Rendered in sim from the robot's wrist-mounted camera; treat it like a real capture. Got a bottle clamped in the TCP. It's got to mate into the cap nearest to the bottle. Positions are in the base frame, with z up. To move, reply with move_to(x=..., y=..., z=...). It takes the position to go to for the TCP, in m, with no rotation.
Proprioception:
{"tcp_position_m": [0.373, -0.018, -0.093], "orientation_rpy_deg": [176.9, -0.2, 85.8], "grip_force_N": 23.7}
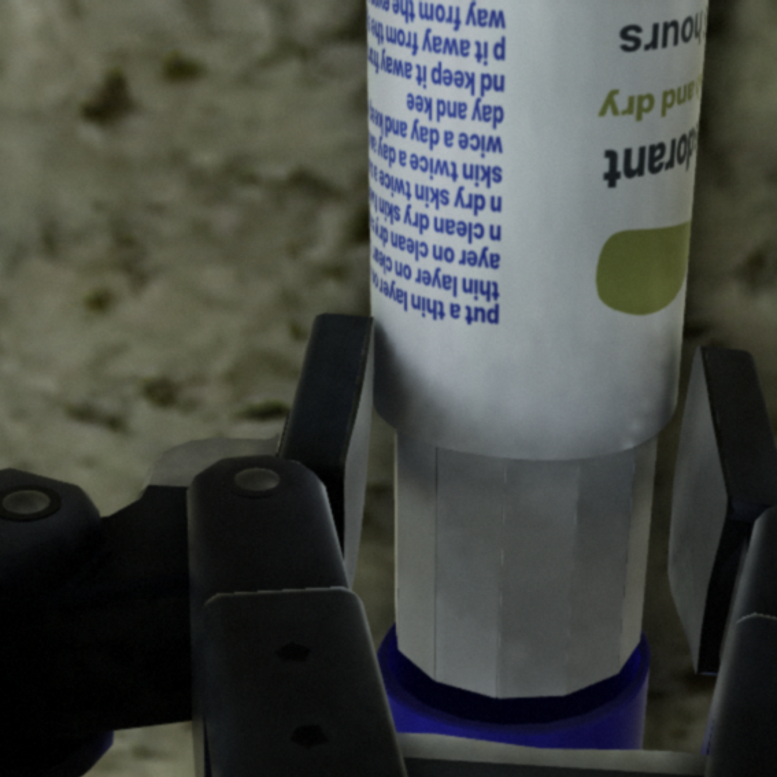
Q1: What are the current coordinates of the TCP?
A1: [0.373, -0.018, -0.093]
